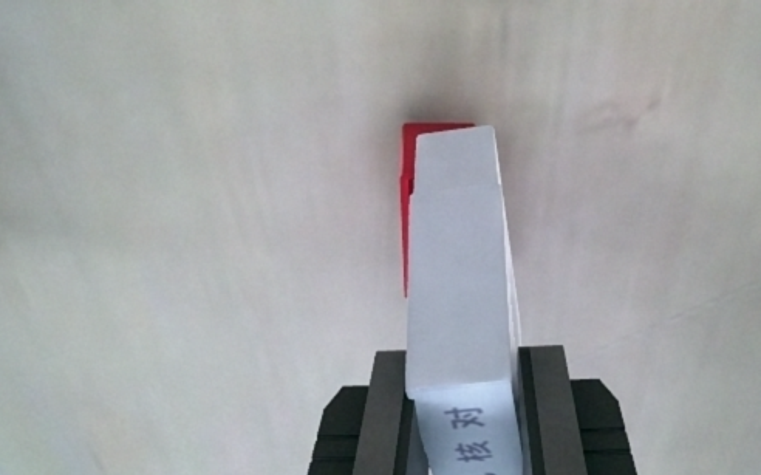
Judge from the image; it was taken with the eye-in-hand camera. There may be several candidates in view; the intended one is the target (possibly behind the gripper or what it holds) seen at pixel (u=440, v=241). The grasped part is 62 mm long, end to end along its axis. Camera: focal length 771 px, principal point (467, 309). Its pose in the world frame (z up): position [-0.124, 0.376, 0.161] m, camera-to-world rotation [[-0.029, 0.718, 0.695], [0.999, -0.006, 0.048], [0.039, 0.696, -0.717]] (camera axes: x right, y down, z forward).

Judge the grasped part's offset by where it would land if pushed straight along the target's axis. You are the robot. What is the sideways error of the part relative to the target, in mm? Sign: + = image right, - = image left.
+6.1 mm

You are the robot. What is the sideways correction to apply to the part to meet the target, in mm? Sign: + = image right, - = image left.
-6.1 mm

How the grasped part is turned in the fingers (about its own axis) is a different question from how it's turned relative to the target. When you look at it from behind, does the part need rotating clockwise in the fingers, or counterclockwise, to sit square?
clockwise

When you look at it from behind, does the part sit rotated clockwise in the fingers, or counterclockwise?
counterclockwise

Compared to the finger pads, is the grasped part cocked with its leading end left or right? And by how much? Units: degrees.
left, 1°

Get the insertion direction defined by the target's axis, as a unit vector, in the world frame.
[0.00, 0.00, -1.00]

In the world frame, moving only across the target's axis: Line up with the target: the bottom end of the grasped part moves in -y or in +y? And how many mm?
-y, 5.3 mm

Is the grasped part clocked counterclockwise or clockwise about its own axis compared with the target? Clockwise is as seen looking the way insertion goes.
counterclockwise

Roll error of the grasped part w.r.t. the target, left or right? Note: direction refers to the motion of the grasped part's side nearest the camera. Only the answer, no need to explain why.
left

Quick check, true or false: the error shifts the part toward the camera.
True

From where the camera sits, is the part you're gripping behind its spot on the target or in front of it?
In front

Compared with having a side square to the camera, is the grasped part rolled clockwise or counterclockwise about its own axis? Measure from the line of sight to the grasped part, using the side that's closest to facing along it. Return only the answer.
counterclockwise

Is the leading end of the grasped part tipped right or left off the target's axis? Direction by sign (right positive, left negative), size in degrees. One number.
1

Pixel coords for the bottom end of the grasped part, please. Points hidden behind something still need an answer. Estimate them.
(467, 201)

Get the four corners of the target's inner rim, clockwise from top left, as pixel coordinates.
(404, 177), (477, 177), (472, 297), (408, 297)

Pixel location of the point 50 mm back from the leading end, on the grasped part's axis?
(472, 392)

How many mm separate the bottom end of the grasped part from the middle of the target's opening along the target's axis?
8.9 mm

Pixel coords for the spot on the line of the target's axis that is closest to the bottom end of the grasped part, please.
(441, 267)
